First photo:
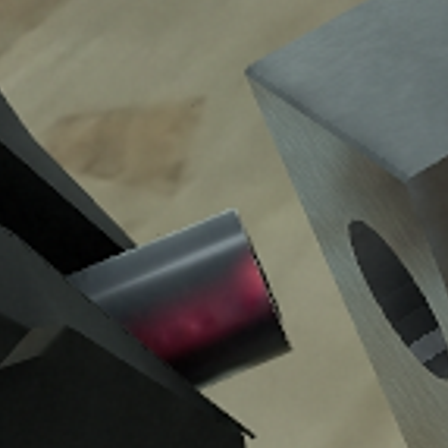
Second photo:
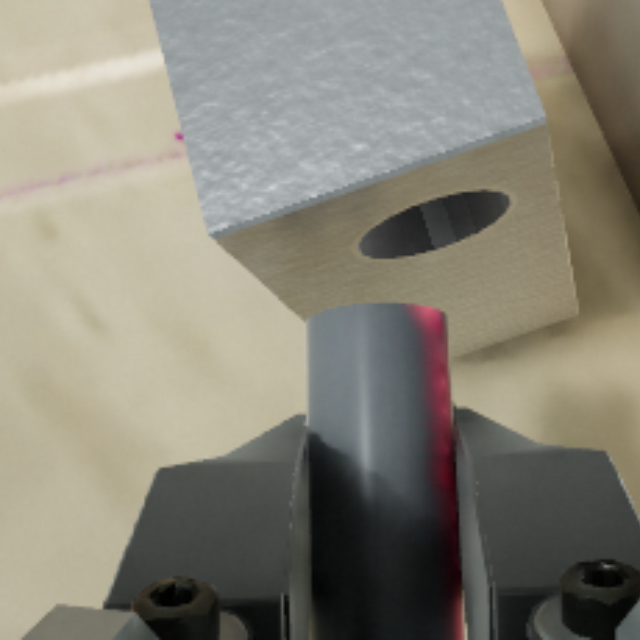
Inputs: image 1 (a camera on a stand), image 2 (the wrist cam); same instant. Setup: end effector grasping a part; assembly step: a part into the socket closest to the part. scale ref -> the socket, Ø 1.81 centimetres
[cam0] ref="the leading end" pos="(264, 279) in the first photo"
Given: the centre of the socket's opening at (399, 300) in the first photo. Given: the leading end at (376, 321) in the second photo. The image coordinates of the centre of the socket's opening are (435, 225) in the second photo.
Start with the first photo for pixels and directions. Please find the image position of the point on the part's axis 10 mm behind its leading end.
(171, 318)

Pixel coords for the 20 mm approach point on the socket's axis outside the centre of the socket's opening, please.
(224, 409)

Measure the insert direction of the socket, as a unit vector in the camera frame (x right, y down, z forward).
[0.83, -0.51, 0.24]

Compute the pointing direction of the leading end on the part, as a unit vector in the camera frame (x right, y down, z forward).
[0.92, -0.38, 0.04]

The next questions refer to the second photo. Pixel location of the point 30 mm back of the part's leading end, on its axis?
(386, 621)

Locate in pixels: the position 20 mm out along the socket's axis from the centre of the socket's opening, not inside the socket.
(490, 394)

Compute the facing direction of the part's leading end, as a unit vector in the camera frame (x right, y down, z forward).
[-0.04, -0.91, 0.41]

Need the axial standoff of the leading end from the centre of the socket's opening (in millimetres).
9 mm

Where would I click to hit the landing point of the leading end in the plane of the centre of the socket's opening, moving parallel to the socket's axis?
(352, 241)

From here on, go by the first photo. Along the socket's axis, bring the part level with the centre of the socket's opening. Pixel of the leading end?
(344, 231)

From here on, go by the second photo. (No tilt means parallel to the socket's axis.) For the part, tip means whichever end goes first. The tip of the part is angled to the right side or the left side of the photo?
It is angled to the right side.

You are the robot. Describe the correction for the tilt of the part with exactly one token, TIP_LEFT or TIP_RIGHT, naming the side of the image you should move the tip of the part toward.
TIP_LEFT

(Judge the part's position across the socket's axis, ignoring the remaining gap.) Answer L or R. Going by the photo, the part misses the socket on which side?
L

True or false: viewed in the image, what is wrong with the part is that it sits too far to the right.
False

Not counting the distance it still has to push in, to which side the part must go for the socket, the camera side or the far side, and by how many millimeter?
To the far side, 4 mm.

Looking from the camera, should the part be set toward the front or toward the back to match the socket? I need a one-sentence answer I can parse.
It should be set toward the back.

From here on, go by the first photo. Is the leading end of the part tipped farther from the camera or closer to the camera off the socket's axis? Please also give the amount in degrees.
Closer, 11.6 degrees

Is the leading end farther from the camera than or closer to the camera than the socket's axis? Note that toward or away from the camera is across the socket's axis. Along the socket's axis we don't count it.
Farther
